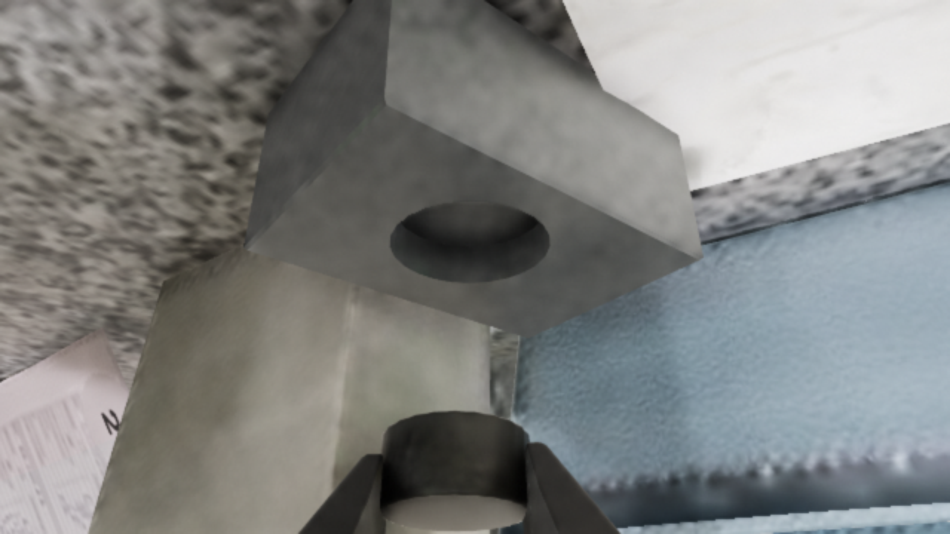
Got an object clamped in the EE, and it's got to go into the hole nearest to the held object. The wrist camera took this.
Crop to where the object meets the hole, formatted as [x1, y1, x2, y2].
[230, 24, 740, 534]
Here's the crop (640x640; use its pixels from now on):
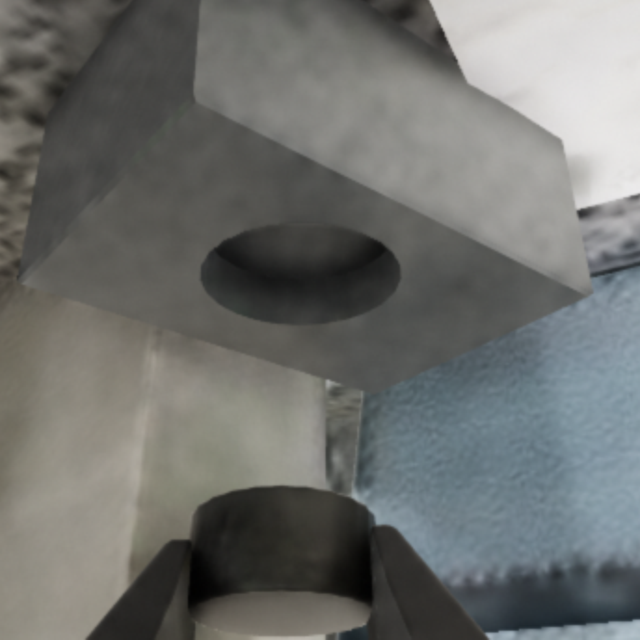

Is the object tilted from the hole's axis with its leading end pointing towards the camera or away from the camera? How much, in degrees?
Away, 5.5°

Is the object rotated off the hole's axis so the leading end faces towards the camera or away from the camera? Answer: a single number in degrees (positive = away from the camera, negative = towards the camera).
5.5

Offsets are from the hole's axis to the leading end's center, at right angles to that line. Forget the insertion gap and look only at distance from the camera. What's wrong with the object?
Too far from the camera.

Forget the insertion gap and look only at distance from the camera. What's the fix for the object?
Move it toward the camera.

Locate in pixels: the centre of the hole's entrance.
[300, 279]

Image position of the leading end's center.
[283, 518]

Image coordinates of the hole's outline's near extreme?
[301, 222]

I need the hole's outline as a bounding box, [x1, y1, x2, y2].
[200, 222, 401, 325]

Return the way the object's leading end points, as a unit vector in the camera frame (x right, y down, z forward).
[0.00, -0.83, 0.56]

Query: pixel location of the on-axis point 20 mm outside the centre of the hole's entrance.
[301, 416]

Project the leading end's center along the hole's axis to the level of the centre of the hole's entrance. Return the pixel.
[283, 333]
